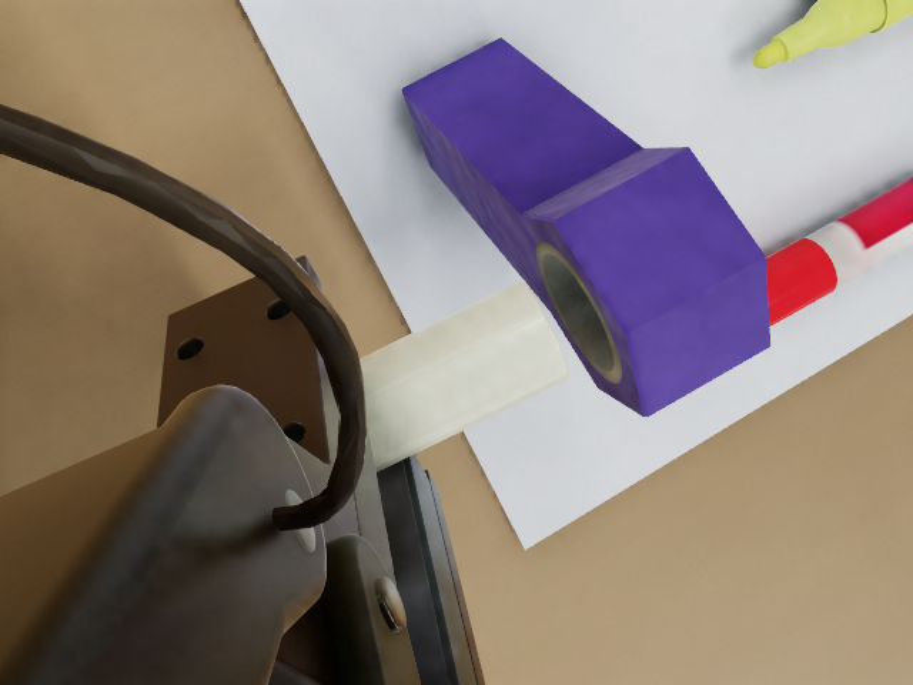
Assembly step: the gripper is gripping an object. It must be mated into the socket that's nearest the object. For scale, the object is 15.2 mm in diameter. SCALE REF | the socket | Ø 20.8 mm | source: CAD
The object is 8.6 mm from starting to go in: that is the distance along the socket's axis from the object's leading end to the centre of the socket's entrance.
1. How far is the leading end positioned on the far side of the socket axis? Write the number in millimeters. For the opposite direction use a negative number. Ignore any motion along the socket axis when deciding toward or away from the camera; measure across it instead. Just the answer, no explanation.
-14.2
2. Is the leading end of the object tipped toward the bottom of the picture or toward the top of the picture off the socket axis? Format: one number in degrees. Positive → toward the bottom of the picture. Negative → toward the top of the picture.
3
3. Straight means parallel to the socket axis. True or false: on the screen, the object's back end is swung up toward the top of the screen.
True
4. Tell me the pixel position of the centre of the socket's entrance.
(577, 312)
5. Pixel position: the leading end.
(545, 329)
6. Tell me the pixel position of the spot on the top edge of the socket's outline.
(544, 254)
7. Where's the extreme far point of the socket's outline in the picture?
(564, 319)
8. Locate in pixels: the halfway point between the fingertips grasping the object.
(317, 418)
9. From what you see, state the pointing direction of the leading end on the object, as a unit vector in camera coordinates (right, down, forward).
[0.90, -0.44, 0.04]
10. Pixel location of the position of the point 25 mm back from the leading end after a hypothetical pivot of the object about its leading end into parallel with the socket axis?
(387, 416)
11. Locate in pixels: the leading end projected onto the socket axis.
(529, 339)
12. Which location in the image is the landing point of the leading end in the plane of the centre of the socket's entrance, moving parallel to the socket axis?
(597, 300)
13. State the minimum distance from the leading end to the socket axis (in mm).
14.2 mm
